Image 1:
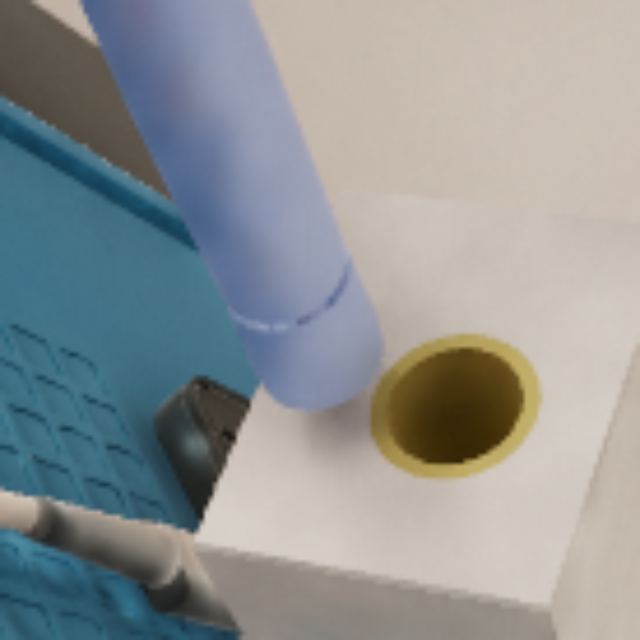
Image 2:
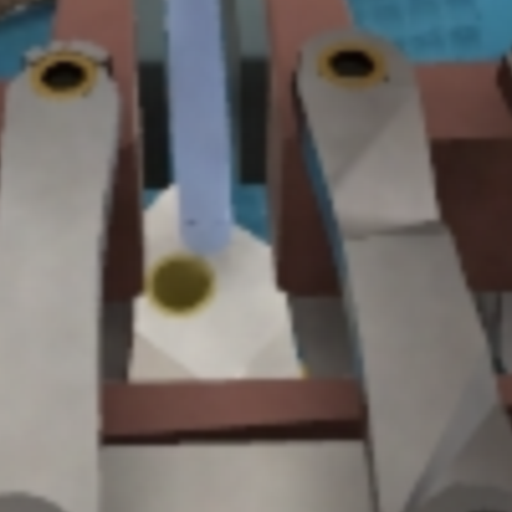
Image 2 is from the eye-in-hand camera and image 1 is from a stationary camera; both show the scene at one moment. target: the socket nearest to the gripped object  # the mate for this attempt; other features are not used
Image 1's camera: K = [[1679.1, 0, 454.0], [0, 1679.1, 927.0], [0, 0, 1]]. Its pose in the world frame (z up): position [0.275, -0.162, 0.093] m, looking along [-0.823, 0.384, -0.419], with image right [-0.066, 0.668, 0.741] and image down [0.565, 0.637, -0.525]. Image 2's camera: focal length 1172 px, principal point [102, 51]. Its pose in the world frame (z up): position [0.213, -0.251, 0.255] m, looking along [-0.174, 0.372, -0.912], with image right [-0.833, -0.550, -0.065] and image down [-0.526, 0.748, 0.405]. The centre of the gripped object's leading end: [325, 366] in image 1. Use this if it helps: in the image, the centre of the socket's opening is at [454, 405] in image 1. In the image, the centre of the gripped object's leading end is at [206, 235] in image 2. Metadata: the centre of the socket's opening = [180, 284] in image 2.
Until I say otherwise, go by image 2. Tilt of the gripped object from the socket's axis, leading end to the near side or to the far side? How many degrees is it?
1 degree to the near side
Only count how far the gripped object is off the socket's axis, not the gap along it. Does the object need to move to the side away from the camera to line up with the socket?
No
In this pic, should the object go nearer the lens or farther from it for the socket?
Nearer
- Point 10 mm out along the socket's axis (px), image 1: [429, 324]
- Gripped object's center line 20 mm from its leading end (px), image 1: [245, 184]
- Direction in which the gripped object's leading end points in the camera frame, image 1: [0.22, 0.35, 0.91]
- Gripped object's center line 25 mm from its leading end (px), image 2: [201, 161]
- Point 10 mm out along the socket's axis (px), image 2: [177, 258]
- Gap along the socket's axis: 4.4 mm
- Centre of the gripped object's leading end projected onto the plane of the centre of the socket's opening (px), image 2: [207, 246]
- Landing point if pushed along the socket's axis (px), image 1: [339, 400]
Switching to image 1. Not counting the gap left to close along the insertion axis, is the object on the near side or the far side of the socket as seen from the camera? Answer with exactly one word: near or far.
far
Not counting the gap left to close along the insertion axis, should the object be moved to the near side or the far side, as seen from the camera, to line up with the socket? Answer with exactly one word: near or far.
near
